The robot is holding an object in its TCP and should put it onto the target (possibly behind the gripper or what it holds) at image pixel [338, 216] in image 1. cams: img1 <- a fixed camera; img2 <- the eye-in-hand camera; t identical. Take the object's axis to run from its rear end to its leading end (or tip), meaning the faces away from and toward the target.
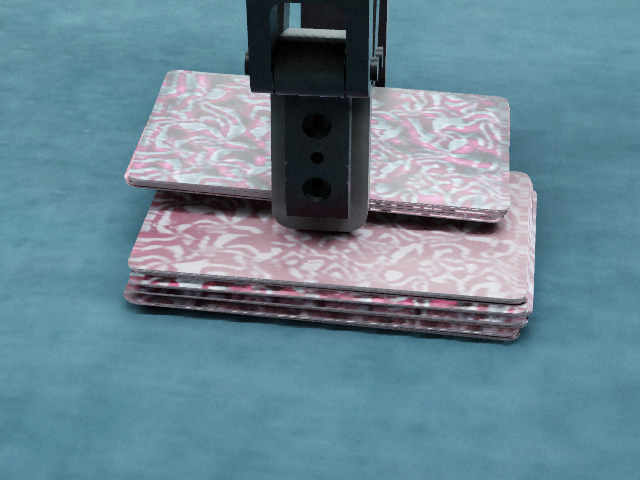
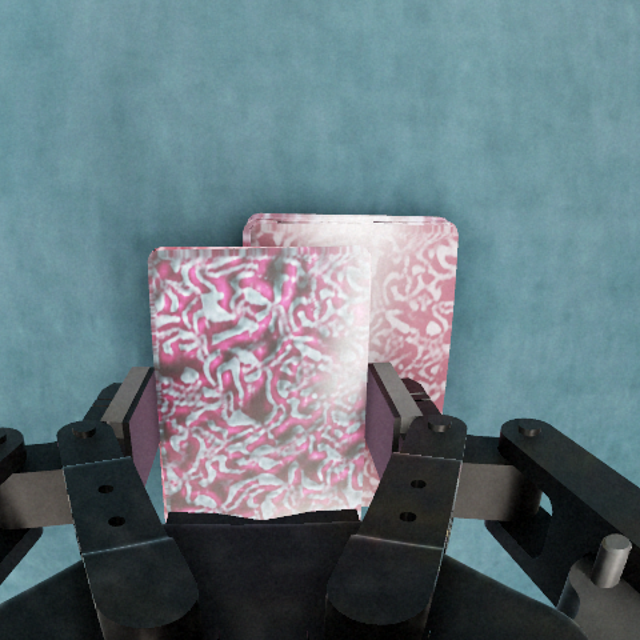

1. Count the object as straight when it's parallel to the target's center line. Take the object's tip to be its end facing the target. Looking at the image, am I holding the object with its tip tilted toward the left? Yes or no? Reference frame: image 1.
Yes
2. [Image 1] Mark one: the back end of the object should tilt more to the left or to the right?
left
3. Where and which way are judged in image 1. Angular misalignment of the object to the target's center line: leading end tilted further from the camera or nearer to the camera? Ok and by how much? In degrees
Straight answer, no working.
Further, 0.6°
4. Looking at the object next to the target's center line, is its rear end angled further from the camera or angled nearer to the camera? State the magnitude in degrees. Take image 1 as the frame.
Nearer, 0.6°
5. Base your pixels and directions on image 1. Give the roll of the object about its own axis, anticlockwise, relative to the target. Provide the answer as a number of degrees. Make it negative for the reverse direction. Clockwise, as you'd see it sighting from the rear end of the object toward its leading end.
0.6
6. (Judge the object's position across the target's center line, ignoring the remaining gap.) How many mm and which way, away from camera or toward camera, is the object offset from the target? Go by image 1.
25.6 mm away from the camera.
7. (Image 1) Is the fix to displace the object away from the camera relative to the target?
No
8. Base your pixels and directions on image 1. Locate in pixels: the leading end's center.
(324, 145)
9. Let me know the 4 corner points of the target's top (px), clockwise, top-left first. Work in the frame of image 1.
(174, 143), (532, 170), (528, 301), (122, 268)
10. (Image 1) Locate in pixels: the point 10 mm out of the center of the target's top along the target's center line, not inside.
(339, 179)
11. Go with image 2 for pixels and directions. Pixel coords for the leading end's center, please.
(261, 407)
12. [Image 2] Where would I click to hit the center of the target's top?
(349, 379)
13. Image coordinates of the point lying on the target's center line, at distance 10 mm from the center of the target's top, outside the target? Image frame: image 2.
(354, 393)
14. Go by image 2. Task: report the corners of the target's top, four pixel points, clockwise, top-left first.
(246, 220), (460, 223), (429, 503), (245, 508)
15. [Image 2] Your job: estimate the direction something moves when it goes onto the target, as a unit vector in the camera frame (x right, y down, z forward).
[0.02, -0.12, 0.99]
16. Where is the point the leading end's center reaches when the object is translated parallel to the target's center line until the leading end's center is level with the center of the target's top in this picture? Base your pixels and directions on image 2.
(261, 400)
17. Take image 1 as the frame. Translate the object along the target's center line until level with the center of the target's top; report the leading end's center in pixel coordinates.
(324, 163)
